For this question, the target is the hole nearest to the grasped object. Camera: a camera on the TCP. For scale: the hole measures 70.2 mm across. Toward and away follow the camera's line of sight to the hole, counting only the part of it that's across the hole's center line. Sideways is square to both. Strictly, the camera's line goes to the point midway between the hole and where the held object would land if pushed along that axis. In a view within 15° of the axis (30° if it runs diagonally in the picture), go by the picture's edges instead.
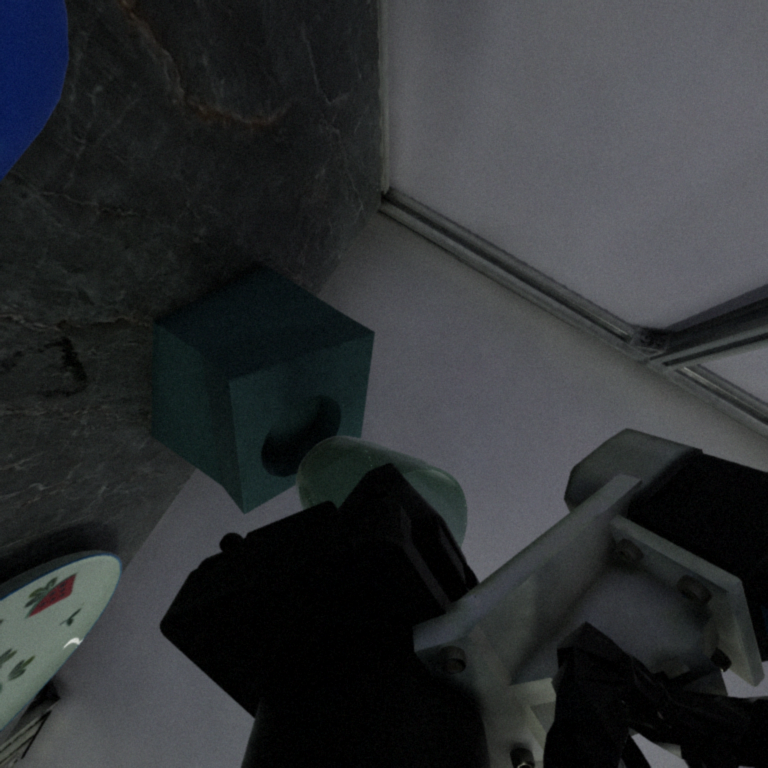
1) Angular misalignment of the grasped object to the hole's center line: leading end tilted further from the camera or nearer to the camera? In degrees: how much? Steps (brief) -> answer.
If it were straight, the grasped object would be seen about 61° from end-on
It's seen about 35° from end-on
Its tail end leans 61 - 35 = 26° nearer to the camera, so its leading end points further from the camera
Answer: further, 26°

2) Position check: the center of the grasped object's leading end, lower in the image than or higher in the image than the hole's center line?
lower

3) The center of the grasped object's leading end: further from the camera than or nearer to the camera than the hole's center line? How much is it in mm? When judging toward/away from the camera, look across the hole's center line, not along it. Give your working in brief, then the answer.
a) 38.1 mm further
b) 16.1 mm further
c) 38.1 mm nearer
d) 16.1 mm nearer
Leading end at (334, 474), hole at (304, 437)
Gap along the axis ≈ 31.2 mm
Pushed straight in, it lands at (309, 450)
Its miss has a component of 12.4 px further from the camera
Scale that way ≈ 0.77 px/mm
Offset = 12.4 / 0.77 = 16.1 mm
Answer: b

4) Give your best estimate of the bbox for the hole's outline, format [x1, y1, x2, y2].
[261, 395, 341, 476]

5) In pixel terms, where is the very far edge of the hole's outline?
(323, 454)

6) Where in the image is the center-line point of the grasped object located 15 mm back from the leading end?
(344, 482)

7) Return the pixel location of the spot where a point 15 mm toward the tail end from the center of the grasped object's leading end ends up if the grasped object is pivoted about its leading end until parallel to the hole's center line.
(348, 487)
